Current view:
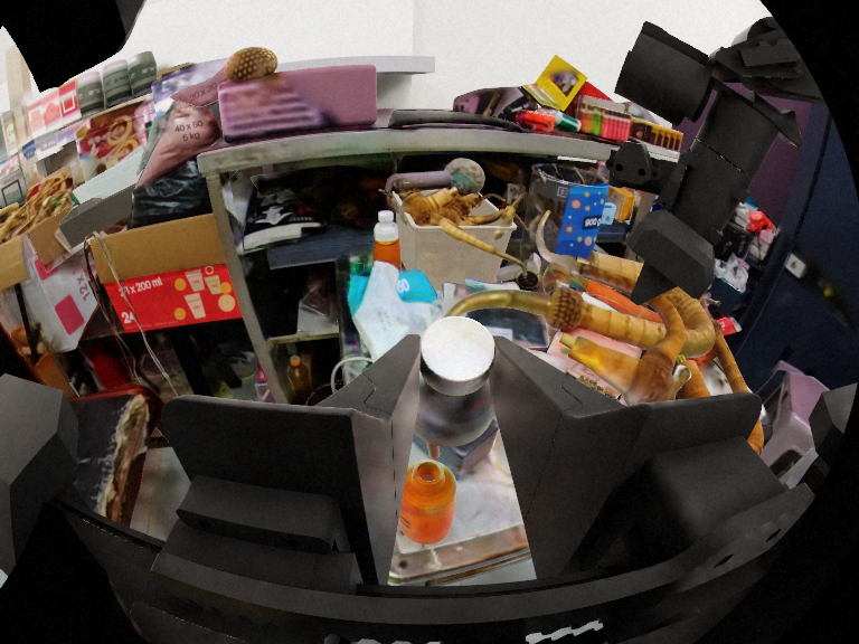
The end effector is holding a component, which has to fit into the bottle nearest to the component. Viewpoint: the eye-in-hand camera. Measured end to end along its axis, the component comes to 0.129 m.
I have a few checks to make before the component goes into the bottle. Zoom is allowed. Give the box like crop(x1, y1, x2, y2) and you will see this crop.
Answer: crop(360, 400, 480, 520)
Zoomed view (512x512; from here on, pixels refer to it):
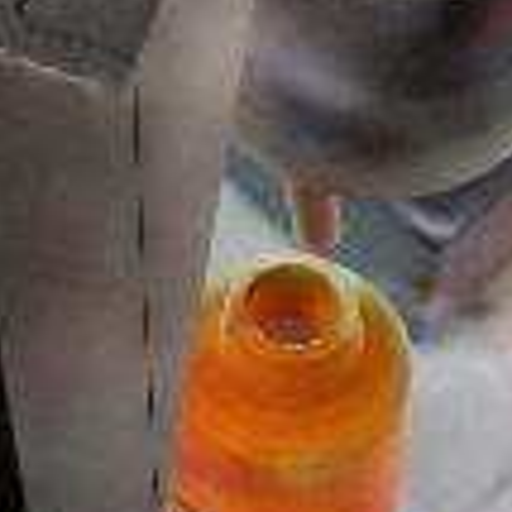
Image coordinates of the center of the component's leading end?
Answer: (317, 229)
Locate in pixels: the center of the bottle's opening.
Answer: (292, 305)
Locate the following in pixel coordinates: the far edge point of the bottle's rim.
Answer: (295, 265)
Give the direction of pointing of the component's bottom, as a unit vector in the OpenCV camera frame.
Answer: [-0.03, 0.58, 0.82]
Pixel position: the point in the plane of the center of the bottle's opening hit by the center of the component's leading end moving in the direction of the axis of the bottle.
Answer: (311, 307)
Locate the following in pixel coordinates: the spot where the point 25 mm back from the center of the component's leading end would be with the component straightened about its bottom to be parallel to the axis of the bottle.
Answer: (324, 132)
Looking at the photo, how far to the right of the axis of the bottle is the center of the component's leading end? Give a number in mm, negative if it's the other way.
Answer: +3
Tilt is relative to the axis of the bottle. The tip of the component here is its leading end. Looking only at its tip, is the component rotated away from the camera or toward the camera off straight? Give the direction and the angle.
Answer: Away from the camera, 17°
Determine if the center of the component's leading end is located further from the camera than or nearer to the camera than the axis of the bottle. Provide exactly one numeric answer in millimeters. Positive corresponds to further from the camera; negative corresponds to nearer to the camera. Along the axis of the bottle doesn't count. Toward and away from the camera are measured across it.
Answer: 0
